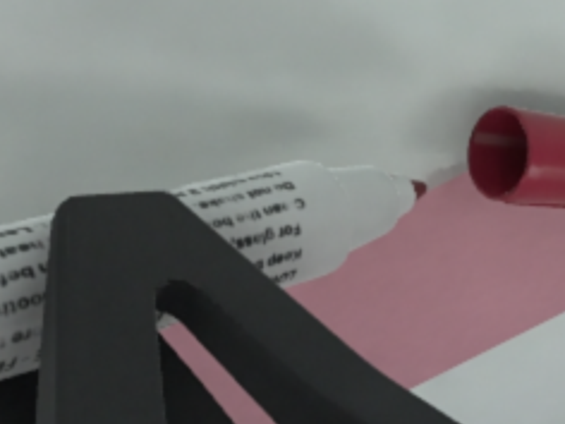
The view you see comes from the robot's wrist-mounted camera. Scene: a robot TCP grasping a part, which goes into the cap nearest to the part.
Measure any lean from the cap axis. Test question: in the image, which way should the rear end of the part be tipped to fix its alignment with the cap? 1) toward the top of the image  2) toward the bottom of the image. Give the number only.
1
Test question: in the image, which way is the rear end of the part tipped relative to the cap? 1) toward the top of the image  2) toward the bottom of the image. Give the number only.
2
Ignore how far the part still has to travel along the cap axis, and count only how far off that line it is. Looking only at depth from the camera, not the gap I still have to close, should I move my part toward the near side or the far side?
Toward the near side.
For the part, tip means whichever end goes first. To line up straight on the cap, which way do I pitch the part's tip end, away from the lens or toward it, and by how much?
Toward the lens, 11°
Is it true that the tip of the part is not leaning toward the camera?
Yes
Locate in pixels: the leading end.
(426, 186)
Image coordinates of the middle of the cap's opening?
(497, 153)
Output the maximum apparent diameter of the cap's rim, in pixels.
84 px
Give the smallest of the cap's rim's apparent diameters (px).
56 px
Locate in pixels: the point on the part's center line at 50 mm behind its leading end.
(170, 256)
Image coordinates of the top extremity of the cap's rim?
(500, 110)
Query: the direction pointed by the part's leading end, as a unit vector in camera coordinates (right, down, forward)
[0.67, -0.10, 0.74]
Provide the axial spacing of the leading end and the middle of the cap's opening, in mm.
13.4 mm
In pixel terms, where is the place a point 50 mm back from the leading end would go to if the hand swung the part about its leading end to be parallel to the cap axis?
(131, 163)
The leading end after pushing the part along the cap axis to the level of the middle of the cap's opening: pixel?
(489, 191)
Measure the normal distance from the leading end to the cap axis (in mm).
6.4 mm
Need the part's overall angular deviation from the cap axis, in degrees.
17°
